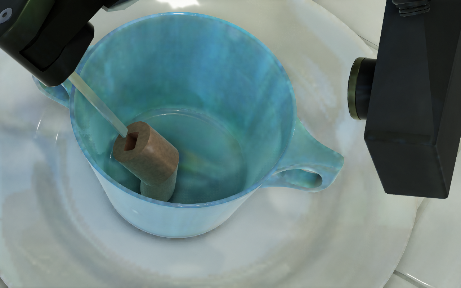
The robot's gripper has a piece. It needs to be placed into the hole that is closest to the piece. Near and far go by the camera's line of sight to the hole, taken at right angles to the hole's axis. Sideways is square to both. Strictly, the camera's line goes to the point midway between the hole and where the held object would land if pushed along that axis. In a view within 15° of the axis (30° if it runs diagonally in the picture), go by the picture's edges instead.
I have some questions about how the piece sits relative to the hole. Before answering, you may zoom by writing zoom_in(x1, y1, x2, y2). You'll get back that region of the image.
zoom_in(70, 80, 170, 180)
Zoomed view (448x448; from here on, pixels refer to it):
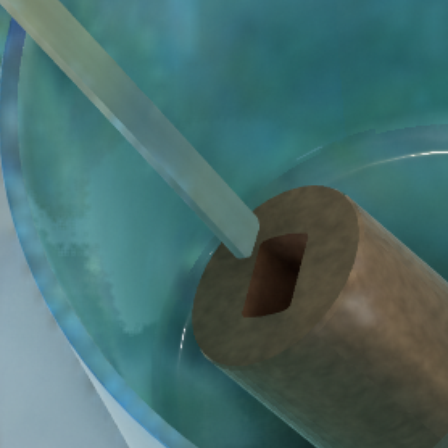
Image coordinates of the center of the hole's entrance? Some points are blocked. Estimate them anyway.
x=274, y=275
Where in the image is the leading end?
x=250, y=241
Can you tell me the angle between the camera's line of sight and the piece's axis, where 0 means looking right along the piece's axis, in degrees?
46 deg
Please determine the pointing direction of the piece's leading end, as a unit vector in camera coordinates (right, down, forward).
[0.44, 0.52, 0.73]
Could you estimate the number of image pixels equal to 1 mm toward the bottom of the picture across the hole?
10.1
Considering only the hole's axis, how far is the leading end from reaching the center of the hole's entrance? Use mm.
6 mm
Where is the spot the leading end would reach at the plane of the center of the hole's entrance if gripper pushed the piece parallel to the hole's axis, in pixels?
x=289, y=273
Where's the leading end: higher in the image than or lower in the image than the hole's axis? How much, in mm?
Higher, 1 mm
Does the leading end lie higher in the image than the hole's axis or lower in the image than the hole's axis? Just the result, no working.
Higher
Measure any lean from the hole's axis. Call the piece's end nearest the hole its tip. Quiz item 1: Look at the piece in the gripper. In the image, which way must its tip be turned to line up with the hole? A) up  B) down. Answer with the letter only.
A
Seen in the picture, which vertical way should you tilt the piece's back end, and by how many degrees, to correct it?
Down, 5°
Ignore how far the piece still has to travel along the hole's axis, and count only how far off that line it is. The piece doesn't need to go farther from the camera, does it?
Yes, it does.
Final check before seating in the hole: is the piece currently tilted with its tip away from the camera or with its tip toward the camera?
It is tilted with its tip 8° away from the camera.
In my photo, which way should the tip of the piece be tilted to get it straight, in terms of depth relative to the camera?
Toward the camera
